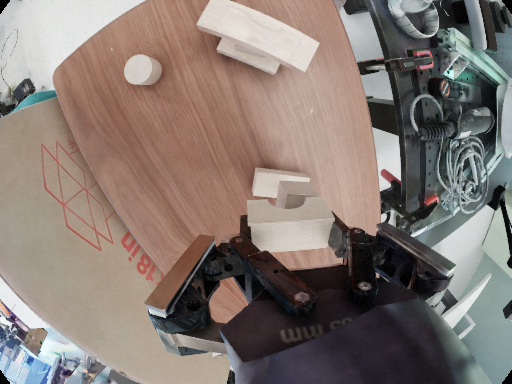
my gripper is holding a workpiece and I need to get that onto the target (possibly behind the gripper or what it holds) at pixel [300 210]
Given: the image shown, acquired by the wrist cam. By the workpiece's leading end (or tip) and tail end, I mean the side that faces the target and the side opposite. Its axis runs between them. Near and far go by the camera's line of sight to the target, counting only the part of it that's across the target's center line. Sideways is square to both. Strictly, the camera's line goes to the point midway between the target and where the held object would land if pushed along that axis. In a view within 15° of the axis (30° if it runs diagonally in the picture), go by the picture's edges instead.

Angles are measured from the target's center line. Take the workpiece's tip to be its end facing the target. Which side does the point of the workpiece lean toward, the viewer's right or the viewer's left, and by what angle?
The viewer's right, 5°
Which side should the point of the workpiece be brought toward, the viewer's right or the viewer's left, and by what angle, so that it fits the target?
The viewer's left, 5°
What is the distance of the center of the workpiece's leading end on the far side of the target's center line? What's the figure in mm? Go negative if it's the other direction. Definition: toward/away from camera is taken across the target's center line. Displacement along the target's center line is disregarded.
-7.3
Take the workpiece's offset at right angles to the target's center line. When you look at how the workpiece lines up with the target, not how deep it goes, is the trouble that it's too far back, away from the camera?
No
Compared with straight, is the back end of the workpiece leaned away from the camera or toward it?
Away from the camera
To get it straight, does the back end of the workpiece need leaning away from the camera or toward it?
Toward the camera
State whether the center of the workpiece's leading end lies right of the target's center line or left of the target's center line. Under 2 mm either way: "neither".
Left
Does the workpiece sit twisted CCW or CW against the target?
It sits twisted 6° CCW.
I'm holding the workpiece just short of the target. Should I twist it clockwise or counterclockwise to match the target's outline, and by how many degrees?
Clockwise, 6 degrees.
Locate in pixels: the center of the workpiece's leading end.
[285, 213]
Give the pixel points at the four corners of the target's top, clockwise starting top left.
[286, 193], [320, 195], [312, 225], [281, 225]
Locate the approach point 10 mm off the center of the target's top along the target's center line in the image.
[304, 216]
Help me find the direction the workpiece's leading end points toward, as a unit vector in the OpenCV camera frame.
[-0.06, -0.51, 0.86]
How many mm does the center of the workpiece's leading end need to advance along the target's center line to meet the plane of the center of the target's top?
3.5 mm
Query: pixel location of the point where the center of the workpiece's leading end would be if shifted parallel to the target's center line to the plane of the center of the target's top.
[284, 211]
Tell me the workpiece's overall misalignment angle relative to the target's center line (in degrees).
6 degrees
